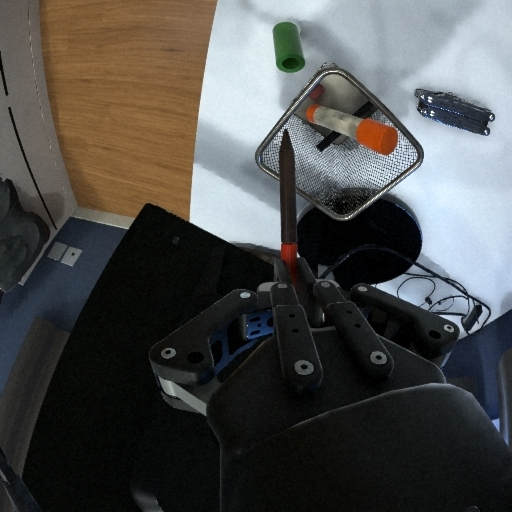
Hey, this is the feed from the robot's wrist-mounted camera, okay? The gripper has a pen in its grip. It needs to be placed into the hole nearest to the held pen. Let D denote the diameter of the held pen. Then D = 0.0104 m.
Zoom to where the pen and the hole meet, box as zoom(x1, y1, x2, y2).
zoom(180, 0, 370, 190)
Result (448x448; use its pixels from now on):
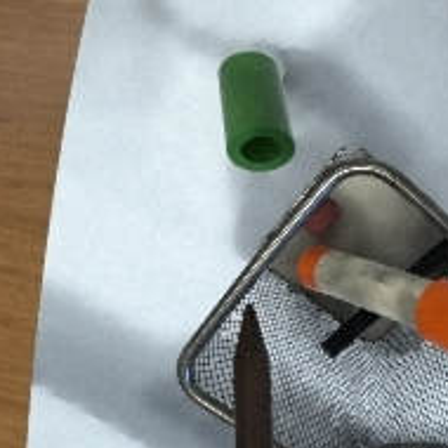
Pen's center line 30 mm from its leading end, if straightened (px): (256, 401)
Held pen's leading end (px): (248, 304)
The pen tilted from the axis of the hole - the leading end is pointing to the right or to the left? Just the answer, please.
Right
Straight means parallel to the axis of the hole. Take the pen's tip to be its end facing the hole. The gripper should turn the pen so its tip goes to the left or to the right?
So the tip goes to the left.
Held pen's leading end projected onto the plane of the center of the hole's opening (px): (233, 152)
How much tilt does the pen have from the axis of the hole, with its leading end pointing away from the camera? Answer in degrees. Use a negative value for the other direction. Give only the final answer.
-12
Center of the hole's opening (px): (261, 150)
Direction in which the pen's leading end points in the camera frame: [-0.03, -0.99, -0.14]
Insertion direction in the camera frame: [-0.03, -1.00, 0.07]
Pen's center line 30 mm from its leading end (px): (253, 408)
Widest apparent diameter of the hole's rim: 40 px
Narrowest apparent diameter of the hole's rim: 27 px
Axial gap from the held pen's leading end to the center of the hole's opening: 0.0616 m
